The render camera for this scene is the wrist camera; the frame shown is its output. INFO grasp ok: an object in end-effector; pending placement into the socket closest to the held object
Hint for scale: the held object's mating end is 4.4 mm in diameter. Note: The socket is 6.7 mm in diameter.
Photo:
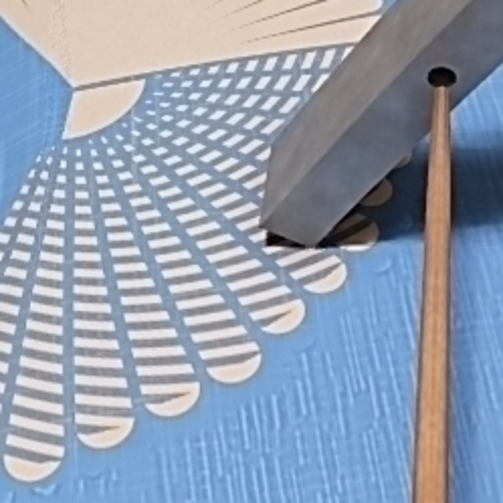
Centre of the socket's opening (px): [441, 77]
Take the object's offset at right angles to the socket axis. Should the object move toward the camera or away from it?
toward
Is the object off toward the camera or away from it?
away
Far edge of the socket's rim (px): [441, 88]
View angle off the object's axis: 38°
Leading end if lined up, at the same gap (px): [441, 78]
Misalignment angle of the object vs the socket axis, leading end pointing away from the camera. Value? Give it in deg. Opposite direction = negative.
+5
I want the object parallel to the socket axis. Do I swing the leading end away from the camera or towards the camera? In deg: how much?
Towards, 5°
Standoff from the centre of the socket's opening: 0.3 mm
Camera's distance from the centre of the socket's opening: 24.9 cm
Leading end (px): [441, 90]
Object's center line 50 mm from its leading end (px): [437, 243]
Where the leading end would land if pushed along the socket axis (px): [441, 89]
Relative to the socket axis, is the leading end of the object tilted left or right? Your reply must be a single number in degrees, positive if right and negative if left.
0
